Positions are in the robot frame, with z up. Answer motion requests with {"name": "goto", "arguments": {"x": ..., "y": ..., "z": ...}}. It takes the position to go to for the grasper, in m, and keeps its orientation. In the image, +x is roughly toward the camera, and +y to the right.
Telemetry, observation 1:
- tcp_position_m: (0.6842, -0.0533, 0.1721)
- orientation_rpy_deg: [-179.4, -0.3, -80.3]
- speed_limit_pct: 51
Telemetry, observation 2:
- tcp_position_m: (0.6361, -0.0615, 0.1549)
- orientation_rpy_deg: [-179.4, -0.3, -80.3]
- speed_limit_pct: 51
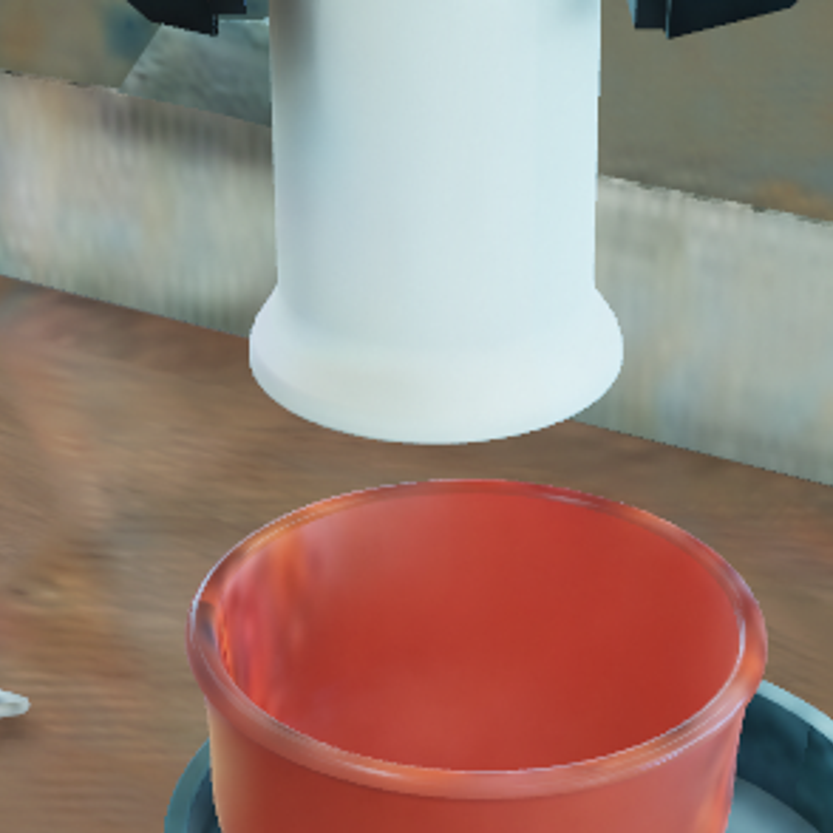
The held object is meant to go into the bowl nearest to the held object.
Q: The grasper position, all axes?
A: (0.6361, -0.0615, 0.1549)

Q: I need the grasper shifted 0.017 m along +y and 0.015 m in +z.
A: {"name": "goto", "arguments": {"x": 0.6361, "y": -0.0445, "z": 0.1699}}

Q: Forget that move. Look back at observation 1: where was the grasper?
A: (0.6842, -0.0533, 0.1721)
